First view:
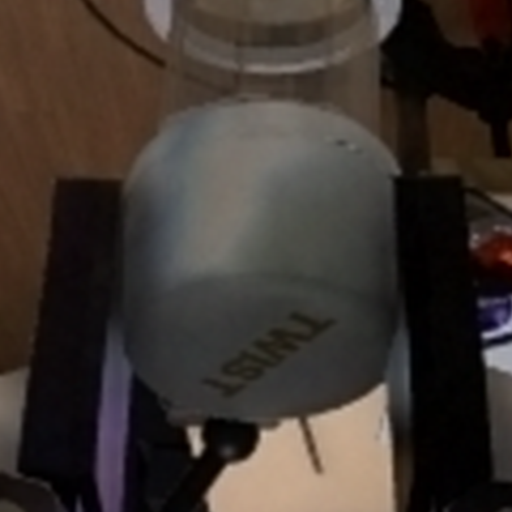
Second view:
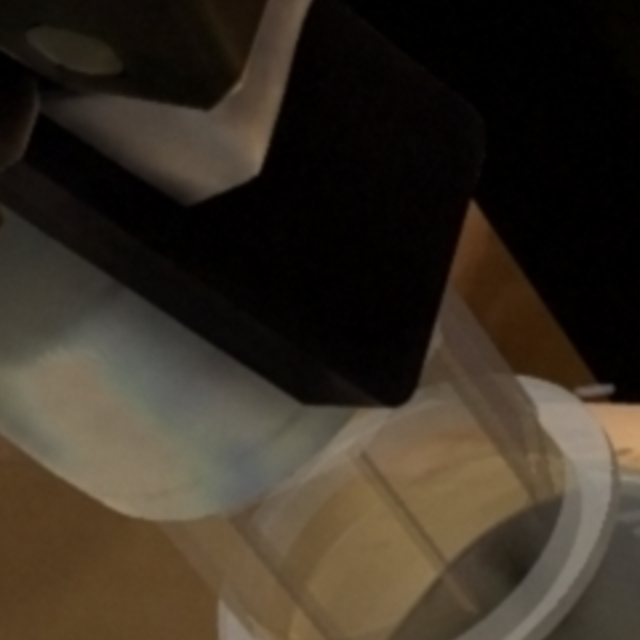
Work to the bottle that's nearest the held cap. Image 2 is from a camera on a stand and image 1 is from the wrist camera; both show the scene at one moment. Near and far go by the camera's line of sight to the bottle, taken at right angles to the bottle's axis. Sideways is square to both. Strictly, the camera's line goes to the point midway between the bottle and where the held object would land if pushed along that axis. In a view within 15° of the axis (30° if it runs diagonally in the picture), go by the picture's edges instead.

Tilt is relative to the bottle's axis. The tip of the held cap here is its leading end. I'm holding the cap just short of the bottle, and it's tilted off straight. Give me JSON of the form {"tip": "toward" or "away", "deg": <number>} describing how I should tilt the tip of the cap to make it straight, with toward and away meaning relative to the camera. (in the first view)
{"tip": "toward", "deg": 15}
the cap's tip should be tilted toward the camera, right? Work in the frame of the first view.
yes
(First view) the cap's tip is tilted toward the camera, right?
no
